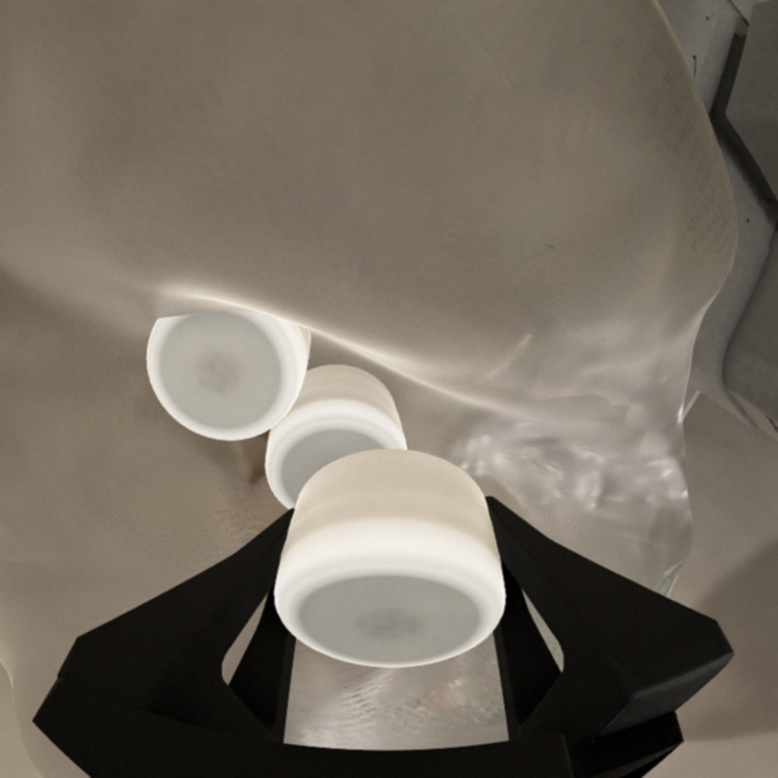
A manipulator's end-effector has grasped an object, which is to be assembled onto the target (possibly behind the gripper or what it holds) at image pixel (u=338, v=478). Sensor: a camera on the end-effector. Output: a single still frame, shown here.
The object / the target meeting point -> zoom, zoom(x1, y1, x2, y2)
zoom(160, 260, 570, 670)
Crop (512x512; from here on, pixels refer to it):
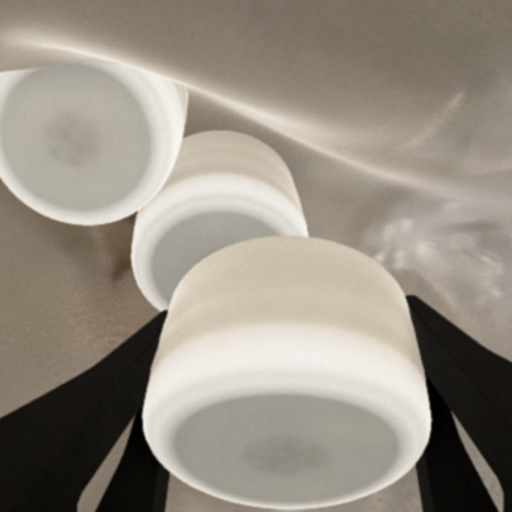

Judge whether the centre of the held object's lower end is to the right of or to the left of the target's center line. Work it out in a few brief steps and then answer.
Leading end at (288, 334), target at (223, 272)
Gap along the axis ≈ 33.7 mm
Pushed straight on, it lands at (271, 247)
Its miss has a component of 51.0 px to the right
Scale that way ≈ 3.59 px/mm
Offset = 51.0 / 3.59 = 14.2 mm
So: right

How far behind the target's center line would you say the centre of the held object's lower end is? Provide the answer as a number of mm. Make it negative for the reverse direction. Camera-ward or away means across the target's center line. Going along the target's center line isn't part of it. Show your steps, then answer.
Leading end at (288, 334), target at (223, 272)
Gap along the axis ≈ 33.7 mm
Pushed straight on, it lands at (271, 247)
Its miss has a component of 19.7 px toward the viewer
Scale that way ≈ 2.85 px/mm
Offset = 19.7 / 2.85 = 6.9 mm
So: -6.9

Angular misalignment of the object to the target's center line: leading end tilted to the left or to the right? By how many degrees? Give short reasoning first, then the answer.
Leading end at (288, 334)
30 mm back along its center line: (286, 450)
If it were straight, that would be at (312, 448)
The difference has a component of 26.8 px to the left
At about 5.62 px/mm, that's 26.8 / 5.62 = 4.8 mm
Its rear end leans asin(4.8 / 30) = 9° that way, so its leading end points to the right
So: 9° right
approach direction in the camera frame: [-0.14, -0.43, 0.89]
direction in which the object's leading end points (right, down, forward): [0.02, -0.44, 0.90]
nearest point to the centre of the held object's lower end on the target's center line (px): (228, 362)
